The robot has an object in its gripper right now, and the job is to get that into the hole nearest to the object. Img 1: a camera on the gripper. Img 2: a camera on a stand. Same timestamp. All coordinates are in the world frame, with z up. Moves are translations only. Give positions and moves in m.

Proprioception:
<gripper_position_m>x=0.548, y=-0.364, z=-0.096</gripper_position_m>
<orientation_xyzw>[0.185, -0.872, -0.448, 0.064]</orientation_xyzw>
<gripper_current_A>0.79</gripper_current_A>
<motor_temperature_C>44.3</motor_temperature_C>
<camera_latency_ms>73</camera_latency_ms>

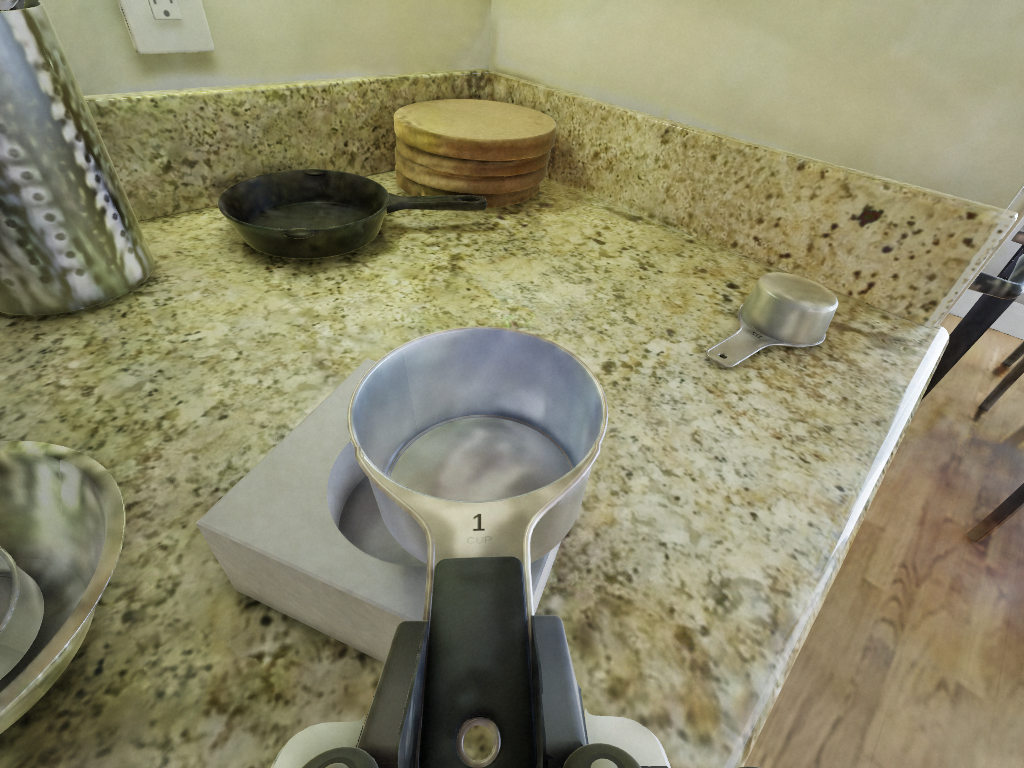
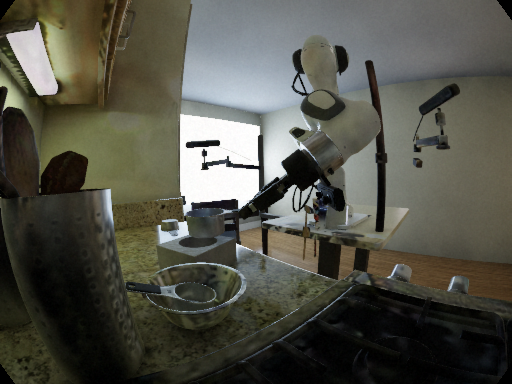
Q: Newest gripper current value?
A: 0.79 A
